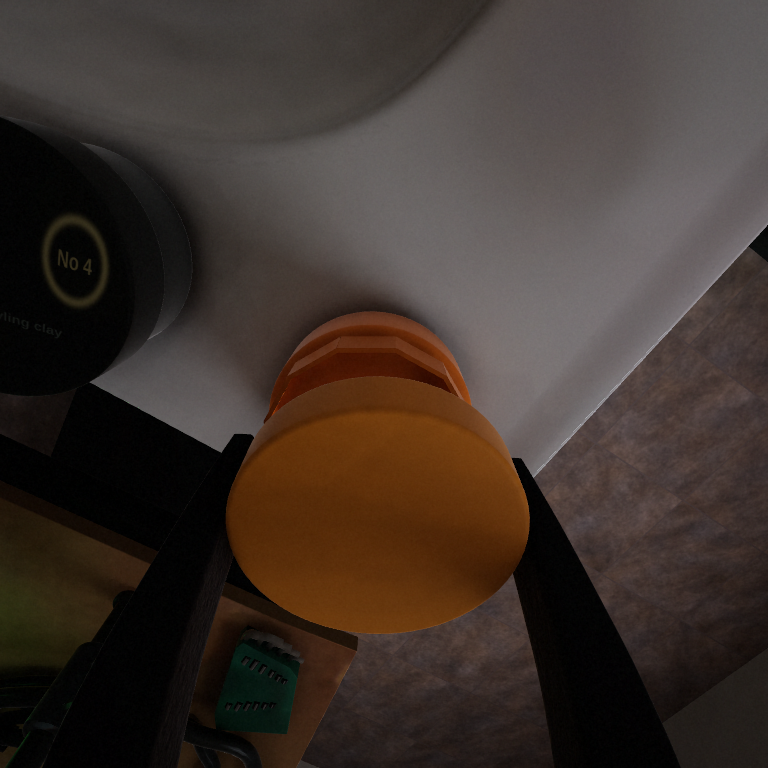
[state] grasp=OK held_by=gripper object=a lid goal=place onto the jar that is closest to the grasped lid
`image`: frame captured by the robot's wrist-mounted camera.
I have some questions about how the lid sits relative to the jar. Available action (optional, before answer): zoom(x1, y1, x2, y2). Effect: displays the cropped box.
zoom(140, 300, 530, 690)
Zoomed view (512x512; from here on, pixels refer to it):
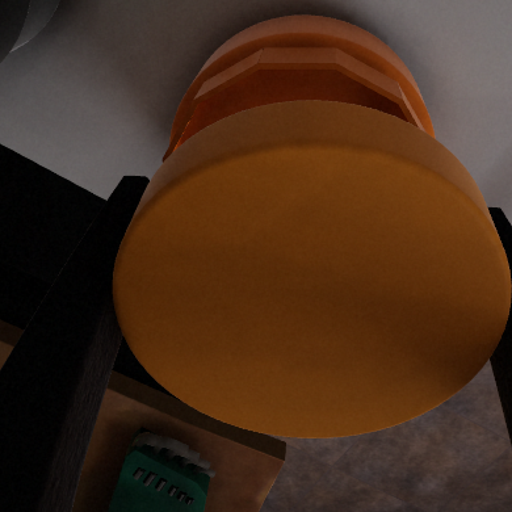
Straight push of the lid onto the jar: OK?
Not yet. Tilt the lid's back end 5.3° nearer to the camera, pivoting on its leading end. Move the lid 4 mm to the left and 3 mm nearer to the camera. Then push it straight on.
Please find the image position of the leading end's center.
(313, 255)
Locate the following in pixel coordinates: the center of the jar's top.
(299, 192)
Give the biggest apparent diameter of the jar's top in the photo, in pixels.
276 px
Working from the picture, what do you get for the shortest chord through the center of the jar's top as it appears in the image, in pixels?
239 px
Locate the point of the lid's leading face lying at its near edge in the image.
(328, 97)
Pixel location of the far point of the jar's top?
(291, 304)
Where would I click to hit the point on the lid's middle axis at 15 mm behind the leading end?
(311, 309)
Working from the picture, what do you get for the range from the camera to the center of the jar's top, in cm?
14.6 cm
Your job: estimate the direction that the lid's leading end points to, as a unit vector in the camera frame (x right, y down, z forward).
[0.01, -0.46, 0.89]
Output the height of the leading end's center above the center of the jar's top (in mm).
21 mm
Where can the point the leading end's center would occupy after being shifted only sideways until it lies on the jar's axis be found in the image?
(293, 244)
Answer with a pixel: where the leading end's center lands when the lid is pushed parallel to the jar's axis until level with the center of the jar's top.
(316, 202)
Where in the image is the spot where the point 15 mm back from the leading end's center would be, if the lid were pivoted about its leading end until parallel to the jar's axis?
(310, 304)
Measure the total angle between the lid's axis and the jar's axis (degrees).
5.4°
